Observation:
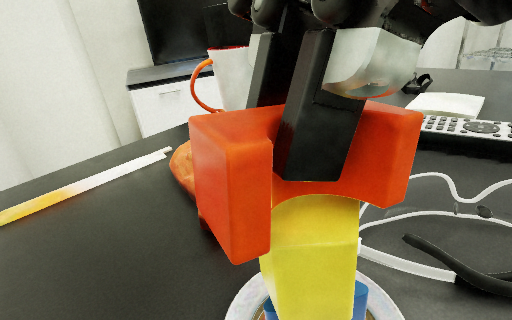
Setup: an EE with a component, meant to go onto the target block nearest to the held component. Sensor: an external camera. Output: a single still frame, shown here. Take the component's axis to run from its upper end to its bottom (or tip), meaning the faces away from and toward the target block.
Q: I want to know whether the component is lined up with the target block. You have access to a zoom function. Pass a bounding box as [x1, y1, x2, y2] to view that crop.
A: [160, 50, 430, 320]
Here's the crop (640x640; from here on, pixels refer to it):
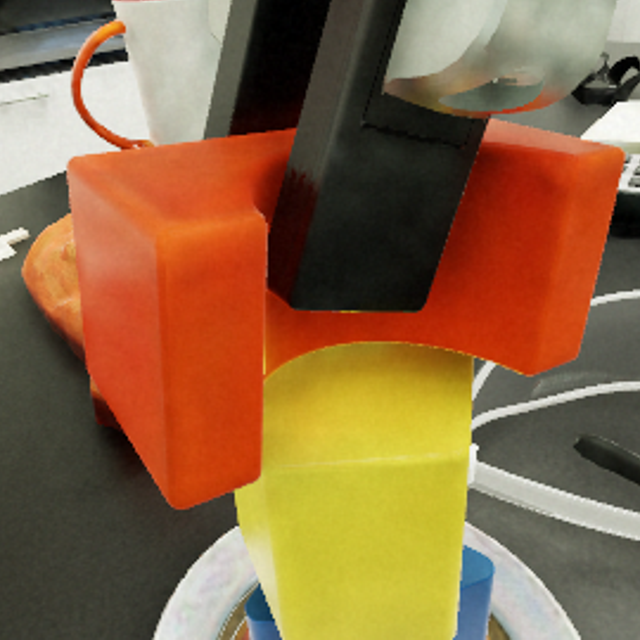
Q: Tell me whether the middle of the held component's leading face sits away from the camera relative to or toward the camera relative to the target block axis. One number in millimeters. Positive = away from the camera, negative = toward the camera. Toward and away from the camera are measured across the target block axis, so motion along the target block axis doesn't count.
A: -7.1
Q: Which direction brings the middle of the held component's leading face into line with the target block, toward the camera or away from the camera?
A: away
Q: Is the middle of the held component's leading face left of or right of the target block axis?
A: left
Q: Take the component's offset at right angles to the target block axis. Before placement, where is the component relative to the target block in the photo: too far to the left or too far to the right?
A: It's too far to the left.
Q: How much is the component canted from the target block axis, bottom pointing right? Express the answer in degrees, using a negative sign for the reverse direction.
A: -6.2
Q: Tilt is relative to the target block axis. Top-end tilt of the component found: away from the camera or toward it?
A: The top end is tilted 5.2° away from the camera.
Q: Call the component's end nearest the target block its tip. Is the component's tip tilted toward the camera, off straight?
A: Yes.
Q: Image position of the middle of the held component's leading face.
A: (336, 367)
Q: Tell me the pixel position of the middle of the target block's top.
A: (347, 375)
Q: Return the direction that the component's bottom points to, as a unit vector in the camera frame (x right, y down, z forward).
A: [0.00, 0.92, 0.40]
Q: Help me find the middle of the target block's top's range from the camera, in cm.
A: 10.1 cm
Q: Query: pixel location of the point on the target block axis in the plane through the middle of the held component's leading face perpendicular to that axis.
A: (346, 336)
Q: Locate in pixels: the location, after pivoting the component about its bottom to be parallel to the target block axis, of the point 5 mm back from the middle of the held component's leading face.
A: (334, 336)
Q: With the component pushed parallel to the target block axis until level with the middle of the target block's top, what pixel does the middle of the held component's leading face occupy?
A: (338, 407)
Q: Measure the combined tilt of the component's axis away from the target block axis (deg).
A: 8.1°
